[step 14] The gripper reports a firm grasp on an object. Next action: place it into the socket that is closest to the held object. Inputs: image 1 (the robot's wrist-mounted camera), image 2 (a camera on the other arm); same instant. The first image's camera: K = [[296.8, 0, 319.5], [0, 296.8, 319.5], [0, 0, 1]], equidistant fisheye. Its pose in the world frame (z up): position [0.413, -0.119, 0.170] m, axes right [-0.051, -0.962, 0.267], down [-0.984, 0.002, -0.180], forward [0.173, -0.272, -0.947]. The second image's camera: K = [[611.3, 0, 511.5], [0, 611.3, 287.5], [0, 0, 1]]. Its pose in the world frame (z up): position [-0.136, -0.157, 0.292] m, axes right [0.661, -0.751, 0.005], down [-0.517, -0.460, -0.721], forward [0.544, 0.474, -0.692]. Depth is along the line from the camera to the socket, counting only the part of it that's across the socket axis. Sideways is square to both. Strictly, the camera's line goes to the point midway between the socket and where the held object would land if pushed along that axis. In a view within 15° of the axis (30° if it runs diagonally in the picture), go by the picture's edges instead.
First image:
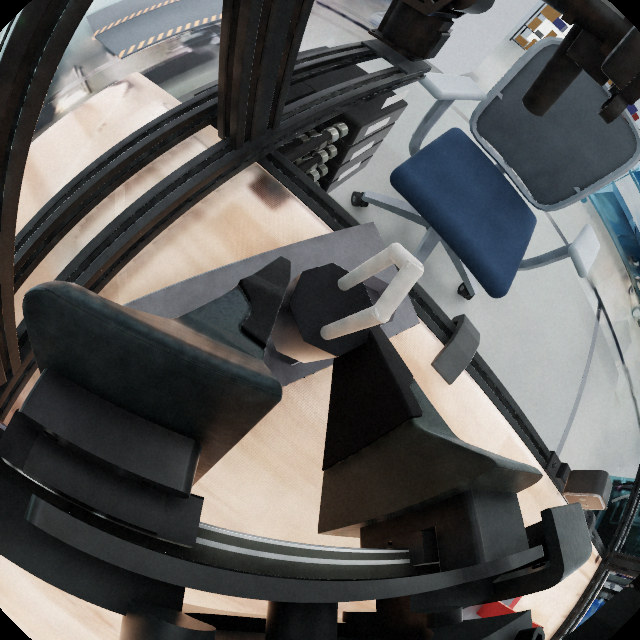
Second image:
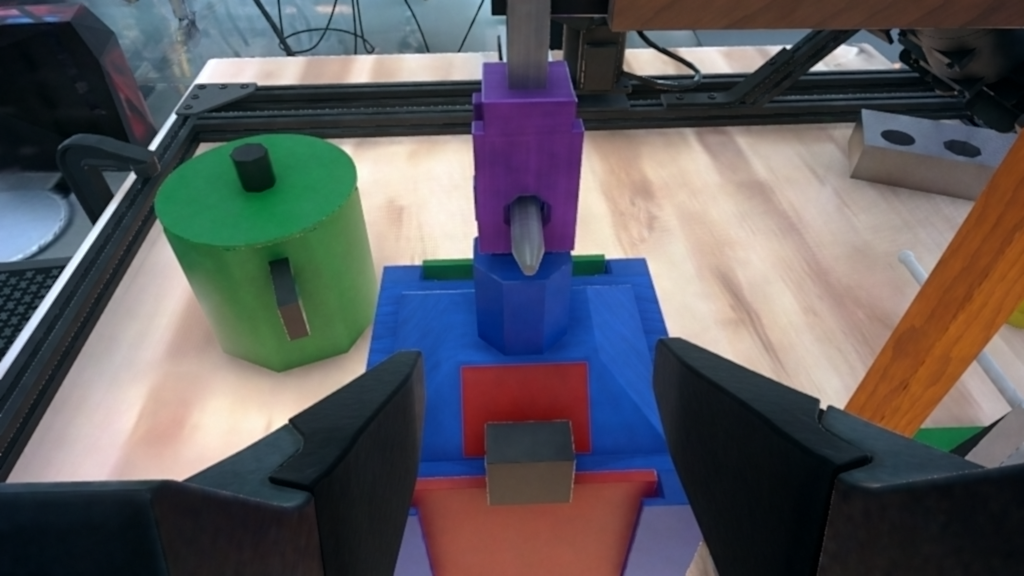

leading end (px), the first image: (302, 324)
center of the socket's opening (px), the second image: (962, 148)
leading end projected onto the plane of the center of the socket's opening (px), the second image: (959, 147)
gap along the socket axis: 33.1 mm
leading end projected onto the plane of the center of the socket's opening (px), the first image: (287, 336)
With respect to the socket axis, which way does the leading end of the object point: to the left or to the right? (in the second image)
left
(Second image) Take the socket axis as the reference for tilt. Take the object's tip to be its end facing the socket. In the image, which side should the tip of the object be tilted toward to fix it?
Right
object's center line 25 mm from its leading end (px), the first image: (334, 308)
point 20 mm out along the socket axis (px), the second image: (975, 126)
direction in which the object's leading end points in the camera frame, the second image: [-0.14, 0.65, 0.75]
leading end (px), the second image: (981, 110)
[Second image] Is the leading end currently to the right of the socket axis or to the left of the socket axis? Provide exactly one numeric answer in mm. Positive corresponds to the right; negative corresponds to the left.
-2.0
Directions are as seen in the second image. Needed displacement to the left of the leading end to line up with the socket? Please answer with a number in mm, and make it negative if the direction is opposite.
-2.0
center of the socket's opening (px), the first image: (291, 334)
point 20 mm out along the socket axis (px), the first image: (300, 328)
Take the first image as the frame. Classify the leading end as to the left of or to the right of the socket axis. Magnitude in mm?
left, 1.9 mm
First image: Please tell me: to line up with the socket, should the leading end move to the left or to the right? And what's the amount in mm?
right, 1.9 mm
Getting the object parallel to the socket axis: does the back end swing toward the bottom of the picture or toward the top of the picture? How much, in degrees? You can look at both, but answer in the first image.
down, 2 degrees
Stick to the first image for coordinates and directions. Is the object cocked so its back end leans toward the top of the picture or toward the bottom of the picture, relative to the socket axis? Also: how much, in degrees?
up, 2 degrees
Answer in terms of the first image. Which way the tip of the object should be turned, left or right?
It should be turned to the right.
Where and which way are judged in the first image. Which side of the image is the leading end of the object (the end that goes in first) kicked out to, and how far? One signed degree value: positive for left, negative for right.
9°
